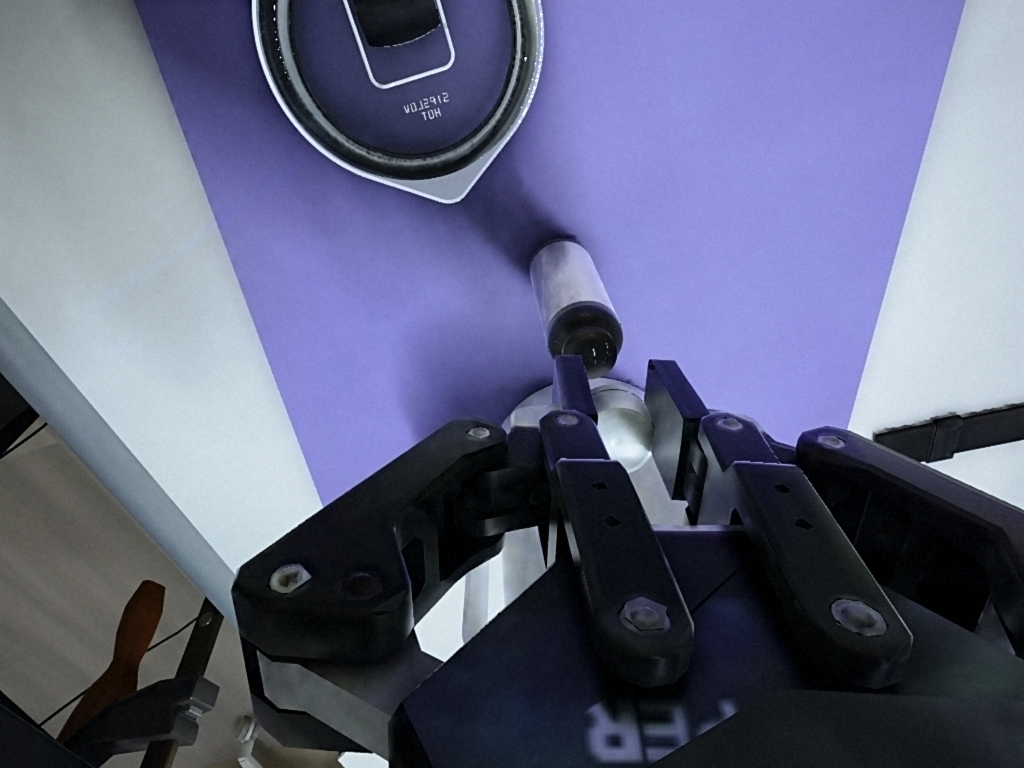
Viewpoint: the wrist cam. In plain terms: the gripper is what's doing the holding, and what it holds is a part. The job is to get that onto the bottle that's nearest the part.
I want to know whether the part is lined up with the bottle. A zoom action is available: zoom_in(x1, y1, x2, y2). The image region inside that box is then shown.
zoom_in(510, 300, 690, 480)
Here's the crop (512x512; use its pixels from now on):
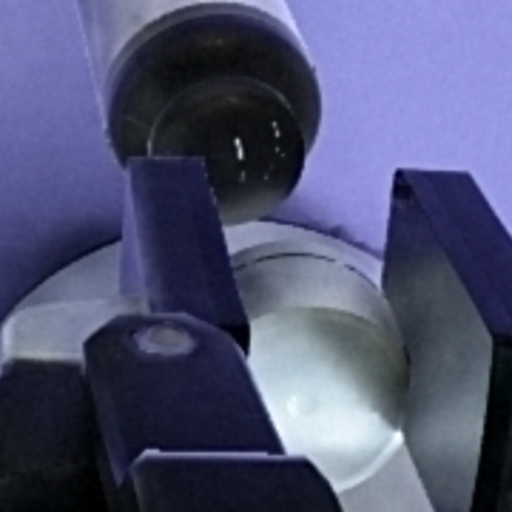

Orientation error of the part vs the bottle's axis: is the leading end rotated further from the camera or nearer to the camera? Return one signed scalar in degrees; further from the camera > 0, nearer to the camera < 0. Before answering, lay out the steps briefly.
If it were straight, the part would be seen about 39° from end-on
It's seen about 30° from end-on
Its rear end leans 39 - 30 = 9° nearer to the camera, so its leading end points further from the camera
=> 9

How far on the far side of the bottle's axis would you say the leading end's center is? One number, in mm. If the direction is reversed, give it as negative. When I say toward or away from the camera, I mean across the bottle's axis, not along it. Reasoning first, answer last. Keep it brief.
Leading end at (282, 336), bottle at (230, 164)
Gap along the axis ≈ 20.5 mm
Pushed straight on, it lands at (244, 222)
Its miss has a component of 59.6 px further from the camera
Scale that way ≈ 7.68 px/mm
Offset = 59.6 / 7.68 = 7.8 mm
=> 7.8

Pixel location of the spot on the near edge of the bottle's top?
(209, 102)

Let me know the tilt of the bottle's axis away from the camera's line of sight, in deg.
34

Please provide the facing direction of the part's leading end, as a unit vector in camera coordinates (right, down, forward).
[-0.01, -0.43, 0.90]
